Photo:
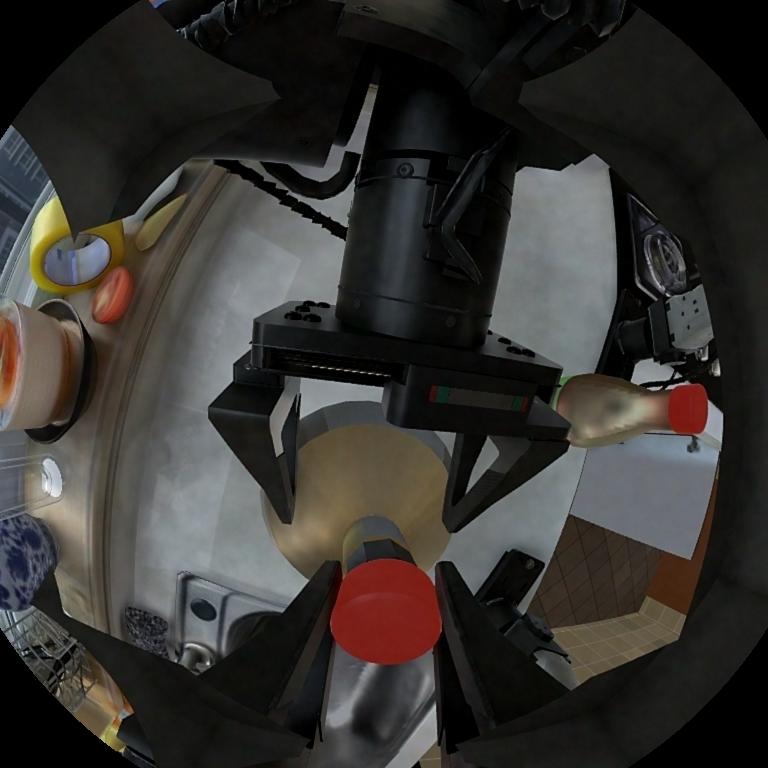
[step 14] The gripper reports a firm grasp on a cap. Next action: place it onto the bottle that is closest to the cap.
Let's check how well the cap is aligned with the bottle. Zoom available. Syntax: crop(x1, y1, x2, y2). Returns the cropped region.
crop(300, 510, 450, 660)
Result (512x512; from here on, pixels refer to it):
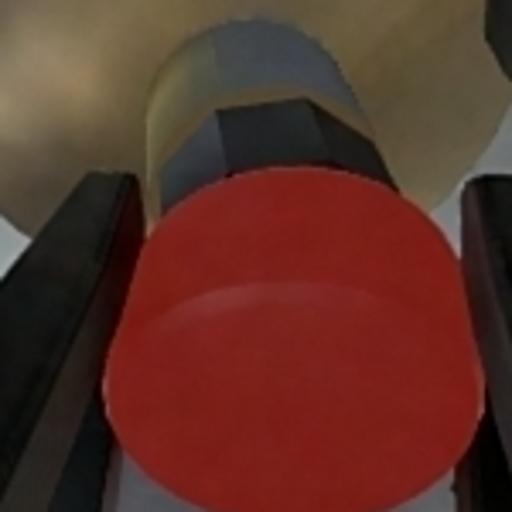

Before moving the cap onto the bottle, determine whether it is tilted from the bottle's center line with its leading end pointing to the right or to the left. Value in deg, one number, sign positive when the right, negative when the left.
11

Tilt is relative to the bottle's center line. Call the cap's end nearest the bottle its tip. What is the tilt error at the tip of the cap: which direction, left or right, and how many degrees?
Right, 11°

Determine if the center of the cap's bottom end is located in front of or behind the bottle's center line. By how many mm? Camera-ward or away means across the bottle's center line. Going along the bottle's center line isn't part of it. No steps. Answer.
0 mm

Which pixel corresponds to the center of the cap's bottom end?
(298, 290)

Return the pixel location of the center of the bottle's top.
(292, 266)

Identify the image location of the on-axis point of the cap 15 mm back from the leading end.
(294, 385)

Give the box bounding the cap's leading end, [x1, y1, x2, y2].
[138, 160, 459, 400]

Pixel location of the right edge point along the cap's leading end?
(458, 260)

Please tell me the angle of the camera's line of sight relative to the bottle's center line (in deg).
34

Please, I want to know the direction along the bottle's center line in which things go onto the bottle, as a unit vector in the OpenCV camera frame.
[-0.15, 0.07, 0.99]

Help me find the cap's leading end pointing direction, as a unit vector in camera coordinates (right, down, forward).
[0.03, 0.03, 1.00]

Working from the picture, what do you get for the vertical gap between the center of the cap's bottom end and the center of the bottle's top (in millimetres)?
5

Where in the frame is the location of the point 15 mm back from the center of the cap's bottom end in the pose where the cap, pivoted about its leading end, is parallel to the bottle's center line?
(325, 379)

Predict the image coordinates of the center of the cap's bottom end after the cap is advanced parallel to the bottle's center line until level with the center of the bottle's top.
(291, 266)

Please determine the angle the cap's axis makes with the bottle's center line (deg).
11
